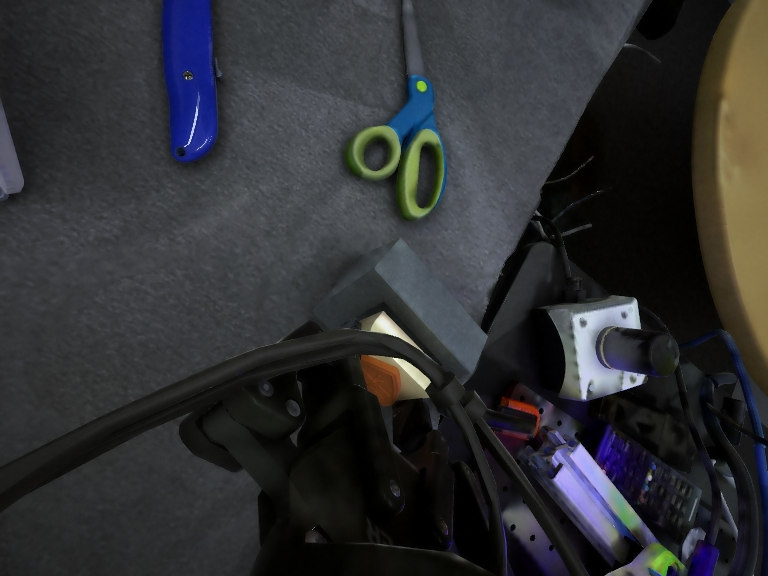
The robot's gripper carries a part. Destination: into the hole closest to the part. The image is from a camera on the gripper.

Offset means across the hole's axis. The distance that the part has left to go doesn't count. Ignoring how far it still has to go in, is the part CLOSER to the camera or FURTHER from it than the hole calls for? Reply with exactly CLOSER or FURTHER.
CLOSER

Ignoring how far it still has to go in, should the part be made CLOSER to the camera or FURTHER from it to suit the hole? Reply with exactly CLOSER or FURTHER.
FURTHER

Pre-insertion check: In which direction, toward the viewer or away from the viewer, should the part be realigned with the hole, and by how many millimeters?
Away from the viewer, 4 mm

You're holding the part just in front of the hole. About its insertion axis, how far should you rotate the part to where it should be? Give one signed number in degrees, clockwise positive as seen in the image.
-3.2°

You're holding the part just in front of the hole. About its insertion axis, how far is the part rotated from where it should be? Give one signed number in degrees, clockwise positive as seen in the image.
+3.2°

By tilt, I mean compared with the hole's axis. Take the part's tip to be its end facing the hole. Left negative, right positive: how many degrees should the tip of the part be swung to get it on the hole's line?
4.0°
